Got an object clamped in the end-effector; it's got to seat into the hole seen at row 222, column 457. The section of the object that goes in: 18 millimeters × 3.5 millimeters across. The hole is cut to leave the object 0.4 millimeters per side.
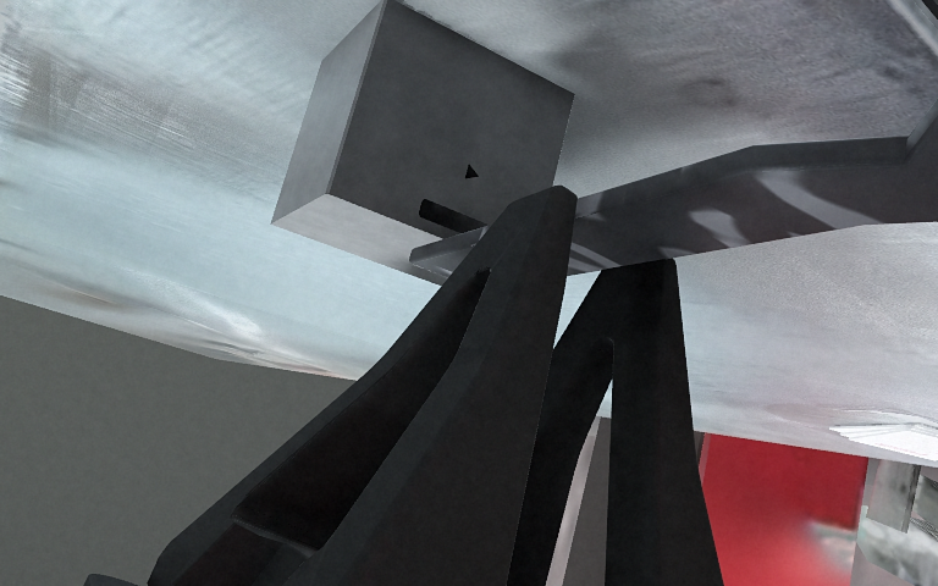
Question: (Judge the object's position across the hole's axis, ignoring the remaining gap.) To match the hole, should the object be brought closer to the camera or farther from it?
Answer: Farther
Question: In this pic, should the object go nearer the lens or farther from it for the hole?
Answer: Farther
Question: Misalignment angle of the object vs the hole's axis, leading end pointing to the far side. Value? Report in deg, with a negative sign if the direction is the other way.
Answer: 0.2
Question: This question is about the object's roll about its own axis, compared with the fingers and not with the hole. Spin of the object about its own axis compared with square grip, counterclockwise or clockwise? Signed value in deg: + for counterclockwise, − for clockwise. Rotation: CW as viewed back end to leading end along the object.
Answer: 7.8
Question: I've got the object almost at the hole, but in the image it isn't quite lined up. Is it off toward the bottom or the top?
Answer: bottom
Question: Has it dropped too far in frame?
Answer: Yes
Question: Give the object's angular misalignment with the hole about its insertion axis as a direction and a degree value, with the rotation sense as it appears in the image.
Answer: clockwise 1.6 deg
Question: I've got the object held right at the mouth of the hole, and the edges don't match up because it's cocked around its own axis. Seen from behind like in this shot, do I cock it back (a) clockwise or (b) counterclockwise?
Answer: b
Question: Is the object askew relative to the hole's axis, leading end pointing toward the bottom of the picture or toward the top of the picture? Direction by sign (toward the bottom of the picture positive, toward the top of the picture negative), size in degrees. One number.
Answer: 0.8
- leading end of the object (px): (448,270)
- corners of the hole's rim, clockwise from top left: (422,197), (496,227), (491,245), (417,216)
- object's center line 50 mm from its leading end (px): (590,236)
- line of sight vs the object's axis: 26.8°
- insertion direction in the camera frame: [-0.47, 0.07, 0.88]
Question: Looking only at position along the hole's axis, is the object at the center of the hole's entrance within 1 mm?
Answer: no
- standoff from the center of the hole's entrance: 6 mm
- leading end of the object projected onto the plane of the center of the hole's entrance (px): (436,272)
